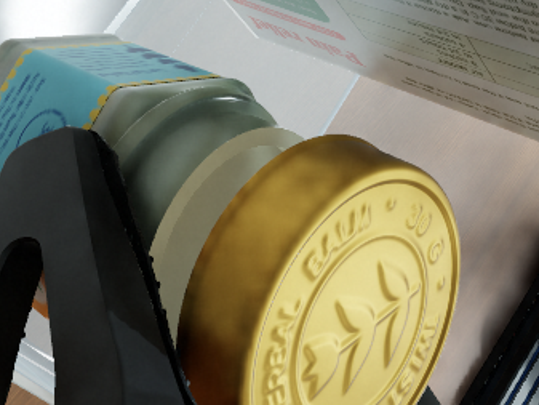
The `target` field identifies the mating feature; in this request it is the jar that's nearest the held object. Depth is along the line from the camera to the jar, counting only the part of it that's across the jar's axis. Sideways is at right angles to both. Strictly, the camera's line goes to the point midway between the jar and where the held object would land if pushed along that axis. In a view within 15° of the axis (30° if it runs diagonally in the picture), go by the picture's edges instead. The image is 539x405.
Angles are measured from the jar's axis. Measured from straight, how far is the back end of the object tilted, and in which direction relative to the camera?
3°, toward the camera

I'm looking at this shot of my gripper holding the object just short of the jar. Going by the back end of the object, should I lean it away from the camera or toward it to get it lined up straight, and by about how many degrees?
Away from the camera, 3°
